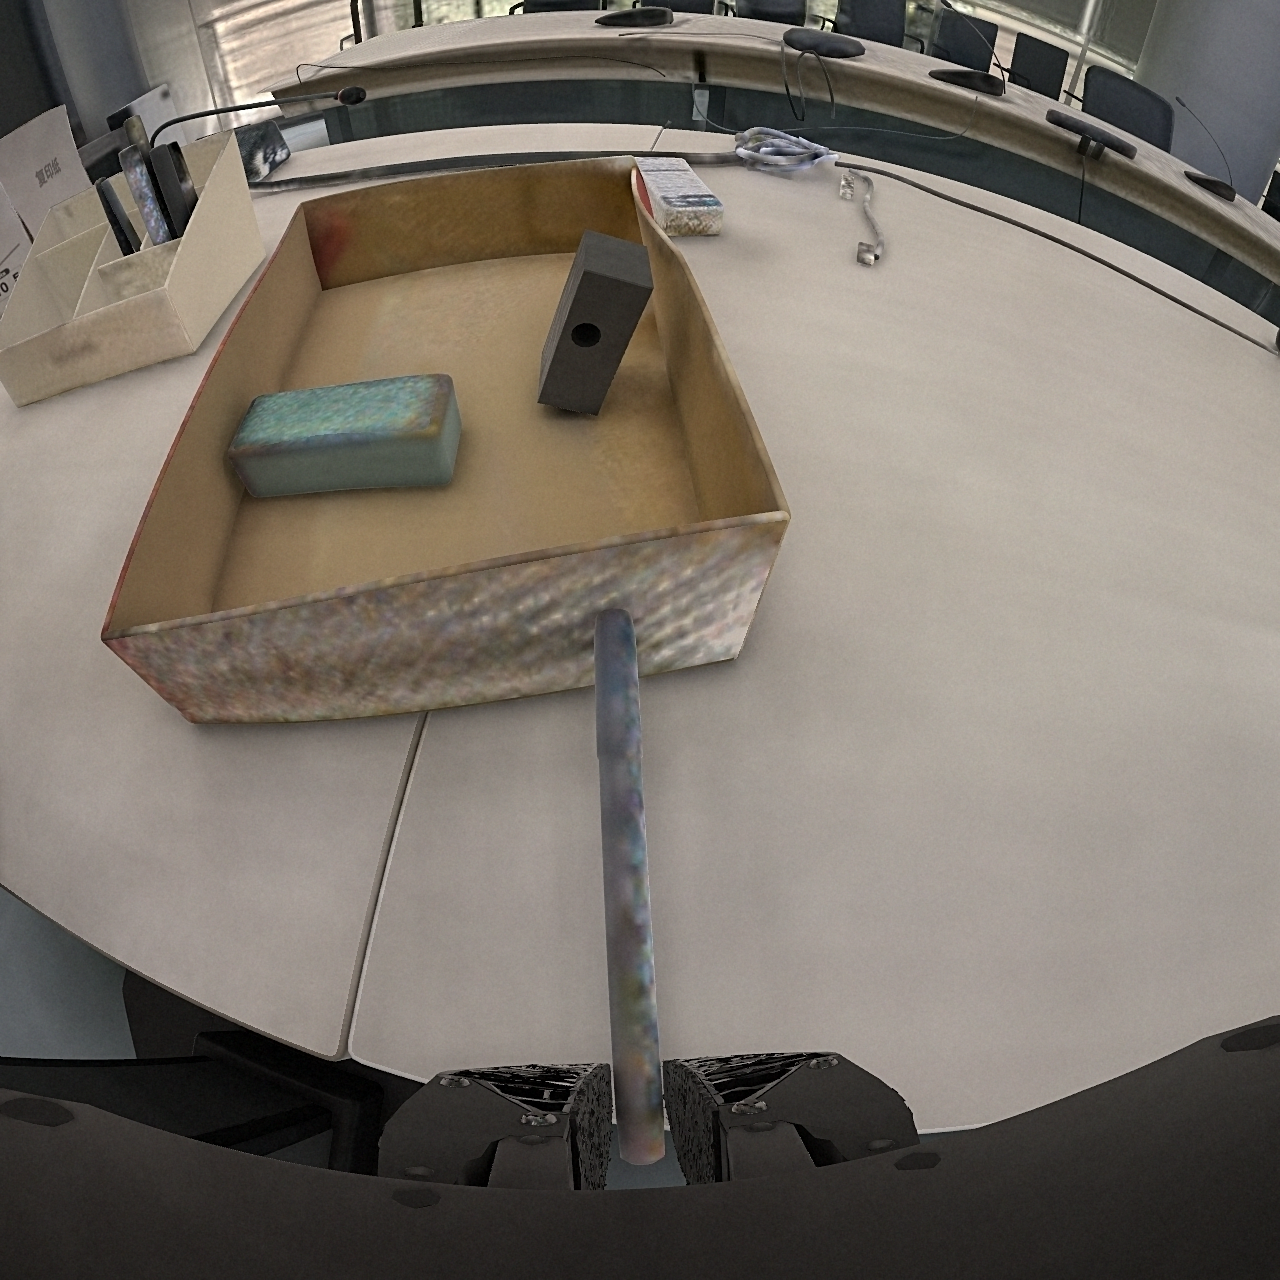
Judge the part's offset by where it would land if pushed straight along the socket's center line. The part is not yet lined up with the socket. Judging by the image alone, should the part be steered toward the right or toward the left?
Toward the left
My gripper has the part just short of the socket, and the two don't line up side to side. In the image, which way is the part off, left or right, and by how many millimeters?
Right, 8 mm
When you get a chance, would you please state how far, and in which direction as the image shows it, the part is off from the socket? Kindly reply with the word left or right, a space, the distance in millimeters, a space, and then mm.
right 8 mm
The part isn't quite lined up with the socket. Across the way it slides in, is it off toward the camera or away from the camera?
away
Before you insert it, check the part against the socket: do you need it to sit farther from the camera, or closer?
Closer
